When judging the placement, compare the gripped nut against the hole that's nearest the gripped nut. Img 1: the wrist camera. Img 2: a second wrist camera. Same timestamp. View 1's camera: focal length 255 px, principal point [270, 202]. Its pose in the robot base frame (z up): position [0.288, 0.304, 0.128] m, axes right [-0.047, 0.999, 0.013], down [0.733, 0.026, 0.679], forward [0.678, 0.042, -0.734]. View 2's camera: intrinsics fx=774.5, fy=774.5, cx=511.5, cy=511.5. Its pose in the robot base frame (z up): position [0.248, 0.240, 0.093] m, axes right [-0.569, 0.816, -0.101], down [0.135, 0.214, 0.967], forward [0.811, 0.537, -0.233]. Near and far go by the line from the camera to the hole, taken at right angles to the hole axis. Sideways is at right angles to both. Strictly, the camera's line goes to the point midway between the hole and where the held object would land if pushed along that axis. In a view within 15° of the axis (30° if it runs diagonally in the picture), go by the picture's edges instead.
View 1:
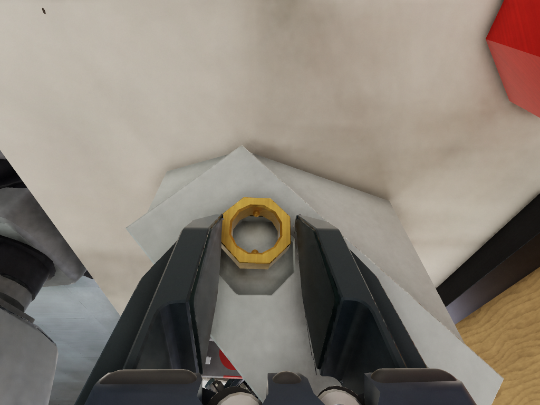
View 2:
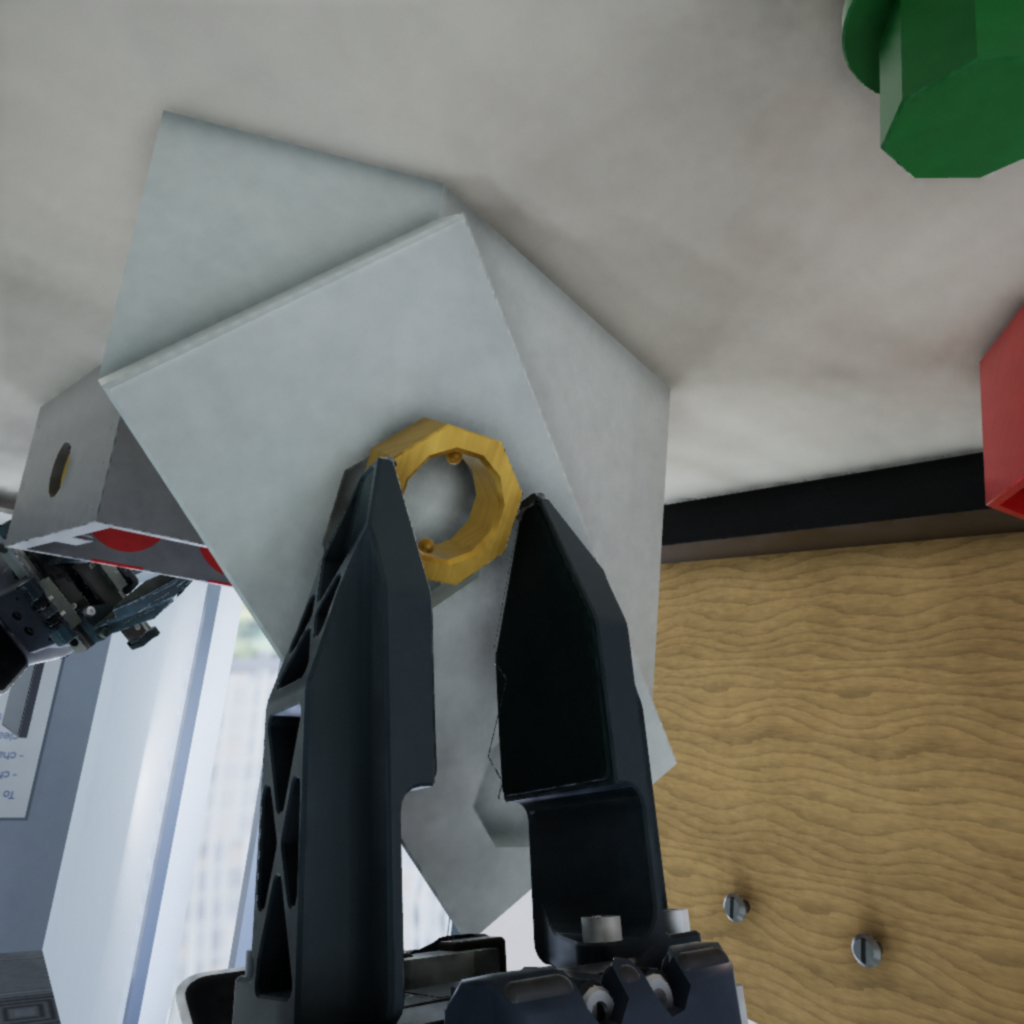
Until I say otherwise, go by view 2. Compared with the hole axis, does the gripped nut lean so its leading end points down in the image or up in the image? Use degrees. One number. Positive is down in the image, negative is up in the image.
1

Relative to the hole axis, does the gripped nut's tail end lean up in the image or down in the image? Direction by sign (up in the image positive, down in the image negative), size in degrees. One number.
1
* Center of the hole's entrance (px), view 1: [255, 252]
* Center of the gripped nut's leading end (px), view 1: [255, 236]
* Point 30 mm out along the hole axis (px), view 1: [255, 227]
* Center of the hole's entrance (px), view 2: [415, 527]
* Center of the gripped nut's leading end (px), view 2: [428, 495]
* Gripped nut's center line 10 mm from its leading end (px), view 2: [453, 507]
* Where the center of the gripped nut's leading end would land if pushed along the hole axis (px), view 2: [424, 493]
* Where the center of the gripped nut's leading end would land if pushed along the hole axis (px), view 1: [255, 237]

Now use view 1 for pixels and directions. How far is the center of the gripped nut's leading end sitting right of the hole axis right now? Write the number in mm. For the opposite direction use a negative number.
-0.1

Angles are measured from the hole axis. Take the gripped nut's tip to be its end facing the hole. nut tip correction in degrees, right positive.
2

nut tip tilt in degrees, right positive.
-2
